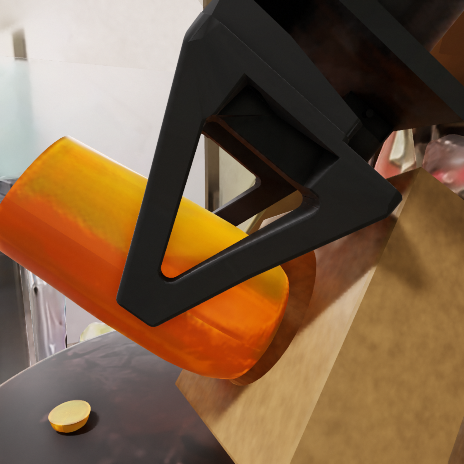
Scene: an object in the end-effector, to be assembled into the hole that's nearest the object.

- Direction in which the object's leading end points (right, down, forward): [0.81, 0.54, 0.23]
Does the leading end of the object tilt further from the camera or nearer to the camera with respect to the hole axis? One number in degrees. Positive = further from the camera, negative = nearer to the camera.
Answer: 0
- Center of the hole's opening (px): (267, 307)
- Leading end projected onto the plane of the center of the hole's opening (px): (254, 321)
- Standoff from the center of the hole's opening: 0 mm
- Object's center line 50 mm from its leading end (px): (143, 254)
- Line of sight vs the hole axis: 68°
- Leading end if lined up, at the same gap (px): (266, 307)
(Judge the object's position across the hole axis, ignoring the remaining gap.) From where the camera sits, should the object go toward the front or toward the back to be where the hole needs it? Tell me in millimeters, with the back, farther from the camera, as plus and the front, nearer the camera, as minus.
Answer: -5 mm
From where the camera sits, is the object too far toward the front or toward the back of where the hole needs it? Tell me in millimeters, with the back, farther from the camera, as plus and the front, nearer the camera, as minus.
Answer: +5 mm
